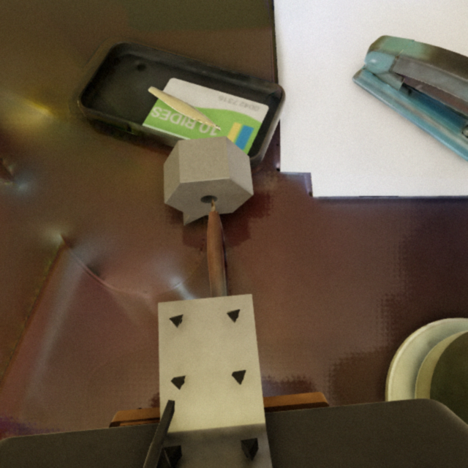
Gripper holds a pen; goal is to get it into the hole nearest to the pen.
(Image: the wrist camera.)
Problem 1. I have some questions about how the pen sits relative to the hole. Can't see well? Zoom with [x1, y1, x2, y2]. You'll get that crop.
[160, 170, 260, 270]
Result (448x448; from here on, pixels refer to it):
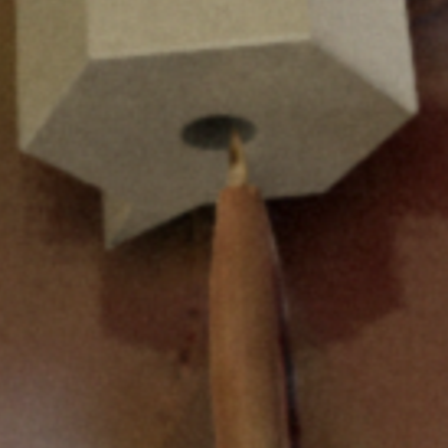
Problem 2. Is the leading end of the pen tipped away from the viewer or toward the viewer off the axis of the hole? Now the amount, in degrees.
Toward, 4°
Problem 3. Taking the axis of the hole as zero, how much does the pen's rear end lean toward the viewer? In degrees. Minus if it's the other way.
-4
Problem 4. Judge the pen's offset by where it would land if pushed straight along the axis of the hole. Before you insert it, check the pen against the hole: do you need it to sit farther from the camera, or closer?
Farther
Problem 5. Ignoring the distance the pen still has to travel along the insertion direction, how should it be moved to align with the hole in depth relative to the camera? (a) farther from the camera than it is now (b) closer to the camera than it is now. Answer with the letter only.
a
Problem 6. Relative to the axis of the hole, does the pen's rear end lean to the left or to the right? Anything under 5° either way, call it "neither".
neither
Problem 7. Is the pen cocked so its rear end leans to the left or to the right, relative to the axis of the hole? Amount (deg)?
0°
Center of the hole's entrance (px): (218, 133)
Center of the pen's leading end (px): (235, 130)
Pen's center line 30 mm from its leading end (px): (253, 357)
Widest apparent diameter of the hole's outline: 77 px
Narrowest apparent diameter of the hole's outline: 34 px
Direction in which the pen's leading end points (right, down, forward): [-0.09, -0.96, 0.28]
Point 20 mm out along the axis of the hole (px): (228, 273)
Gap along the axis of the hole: 0.0029 m
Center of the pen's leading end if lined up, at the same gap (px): (220, 152)
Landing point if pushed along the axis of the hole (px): (233, 110)
